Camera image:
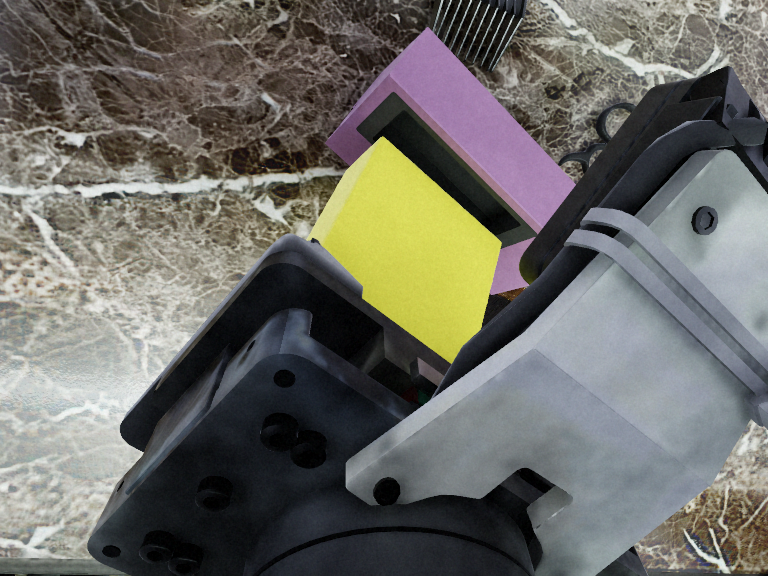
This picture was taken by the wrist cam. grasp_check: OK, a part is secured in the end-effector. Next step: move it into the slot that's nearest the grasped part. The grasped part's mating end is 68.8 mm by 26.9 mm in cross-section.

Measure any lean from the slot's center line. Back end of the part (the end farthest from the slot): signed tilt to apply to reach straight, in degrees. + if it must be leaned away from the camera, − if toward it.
13°
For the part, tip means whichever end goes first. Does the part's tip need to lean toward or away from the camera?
It needs to lean toward the camera.
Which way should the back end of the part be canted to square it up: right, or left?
It should be canted left.
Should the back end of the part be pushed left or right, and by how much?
Left, 8°
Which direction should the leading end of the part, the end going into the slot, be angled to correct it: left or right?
right
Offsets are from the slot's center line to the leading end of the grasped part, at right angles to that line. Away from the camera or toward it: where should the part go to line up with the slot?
Toward it
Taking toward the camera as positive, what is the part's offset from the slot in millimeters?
-3.0 mm
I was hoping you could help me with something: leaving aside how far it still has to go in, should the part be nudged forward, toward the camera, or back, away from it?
forward
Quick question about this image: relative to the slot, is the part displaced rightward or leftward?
It's displaced leftward.
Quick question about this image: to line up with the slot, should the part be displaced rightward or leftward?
It should be displaced rightward.
